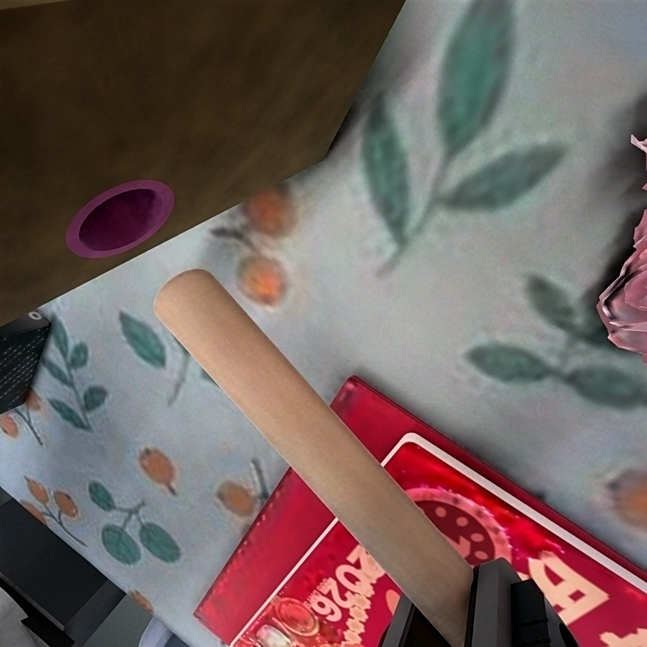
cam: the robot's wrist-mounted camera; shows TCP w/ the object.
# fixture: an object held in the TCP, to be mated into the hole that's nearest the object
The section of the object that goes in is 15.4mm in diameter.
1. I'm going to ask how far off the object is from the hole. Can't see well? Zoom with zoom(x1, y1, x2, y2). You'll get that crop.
zoom(30, 80, 410, 460)
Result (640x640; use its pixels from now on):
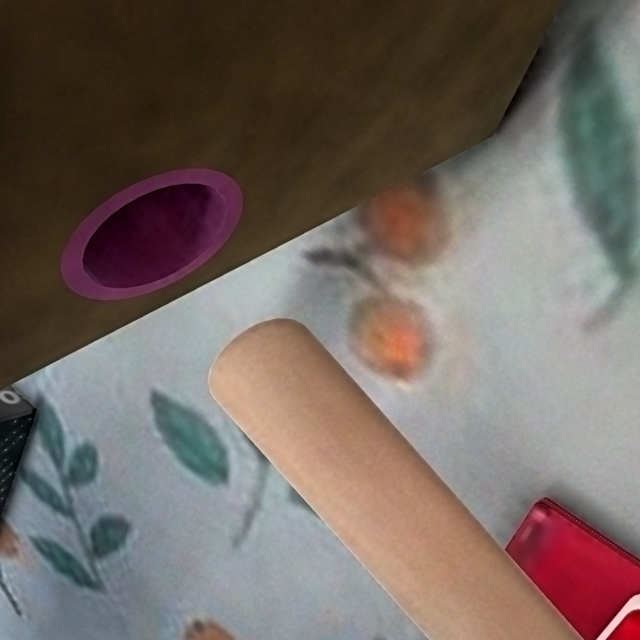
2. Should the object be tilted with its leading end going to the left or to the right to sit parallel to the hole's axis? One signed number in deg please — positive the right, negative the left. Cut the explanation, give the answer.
2
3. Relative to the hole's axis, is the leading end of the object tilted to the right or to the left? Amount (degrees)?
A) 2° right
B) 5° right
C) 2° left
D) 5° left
C
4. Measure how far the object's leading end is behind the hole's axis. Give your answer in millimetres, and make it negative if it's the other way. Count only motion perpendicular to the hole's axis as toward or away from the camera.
4.4
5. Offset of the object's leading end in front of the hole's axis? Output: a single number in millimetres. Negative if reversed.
-4.4
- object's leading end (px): [241, 339]
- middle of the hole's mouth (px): [160, 238]
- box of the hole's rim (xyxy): [83, 183, 227, 288]
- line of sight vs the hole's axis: 61°
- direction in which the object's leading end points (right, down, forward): [-0.66, -0.75, -0.02]
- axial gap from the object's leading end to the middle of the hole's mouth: 15.1 mm
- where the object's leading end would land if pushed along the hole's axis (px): [170, 253]
